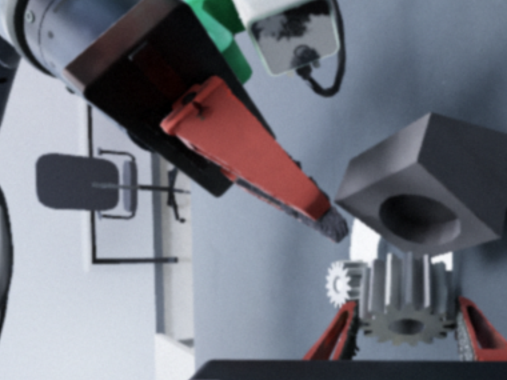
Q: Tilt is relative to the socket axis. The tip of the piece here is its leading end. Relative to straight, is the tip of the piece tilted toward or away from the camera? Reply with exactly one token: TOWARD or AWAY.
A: AWAY
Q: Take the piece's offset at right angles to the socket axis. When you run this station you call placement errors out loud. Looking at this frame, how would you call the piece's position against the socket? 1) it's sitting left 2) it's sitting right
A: 2
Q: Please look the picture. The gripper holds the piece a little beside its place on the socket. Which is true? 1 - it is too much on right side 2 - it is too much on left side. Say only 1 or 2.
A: 1
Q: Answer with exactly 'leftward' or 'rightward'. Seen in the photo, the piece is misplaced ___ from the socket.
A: rightward
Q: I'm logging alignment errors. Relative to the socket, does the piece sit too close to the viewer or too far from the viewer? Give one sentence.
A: It sits too close to the viewer.
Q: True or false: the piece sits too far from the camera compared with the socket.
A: False
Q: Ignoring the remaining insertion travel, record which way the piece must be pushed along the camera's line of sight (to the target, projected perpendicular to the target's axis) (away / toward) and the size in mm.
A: Away, 14 mm
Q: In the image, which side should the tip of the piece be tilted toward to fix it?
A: Right
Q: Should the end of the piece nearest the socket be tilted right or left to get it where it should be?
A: right
